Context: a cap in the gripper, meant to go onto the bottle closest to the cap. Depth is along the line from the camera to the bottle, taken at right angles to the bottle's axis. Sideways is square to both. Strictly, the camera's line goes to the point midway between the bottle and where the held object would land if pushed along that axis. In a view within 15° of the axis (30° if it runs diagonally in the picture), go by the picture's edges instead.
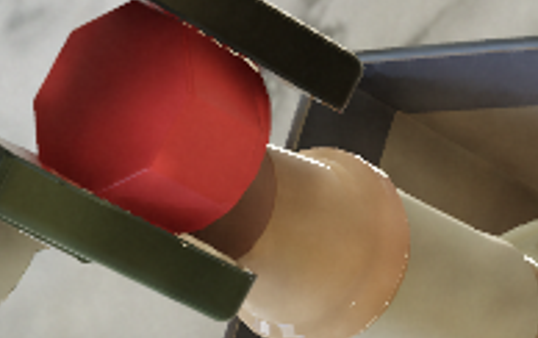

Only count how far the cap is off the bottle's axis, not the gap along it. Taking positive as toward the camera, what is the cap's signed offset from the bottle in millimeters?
+3.2 mm

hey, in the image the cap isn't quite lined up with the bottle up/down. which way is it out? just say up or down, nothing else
up

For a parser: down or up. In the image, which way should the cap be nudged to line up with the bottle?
down
